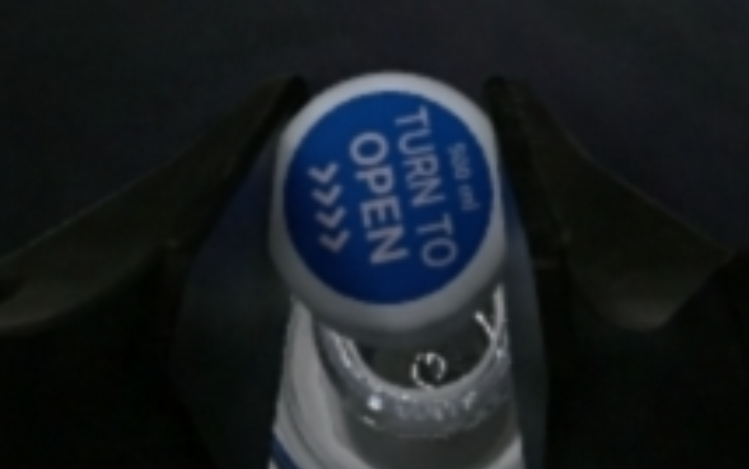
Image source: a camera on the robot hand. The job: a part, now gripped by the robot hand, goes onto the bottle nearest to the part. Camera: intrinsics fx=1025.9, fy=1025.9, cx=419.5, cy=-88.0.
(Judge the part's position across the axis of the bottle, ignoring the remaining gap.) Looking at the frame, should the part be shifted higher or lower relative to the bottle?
Lower

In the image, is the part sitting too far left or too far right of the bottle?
Left
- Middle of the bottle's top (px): (419, 297)
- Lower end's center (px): (396, 219)
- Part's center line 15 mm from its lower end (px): (388, 195)
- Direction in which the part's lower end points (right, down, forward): [0.04, 0.46, 0.89]

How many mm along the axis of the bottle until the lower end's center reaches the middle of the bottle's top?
Unclear from nearly end-on: roughly 0 to 12 mm. A look from the side would help.
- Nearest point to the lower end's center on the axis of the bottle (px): (419, 295)
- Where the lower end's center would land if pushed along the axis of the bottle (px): (396, 222)
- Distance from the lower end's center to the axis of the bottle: 9.8 mm
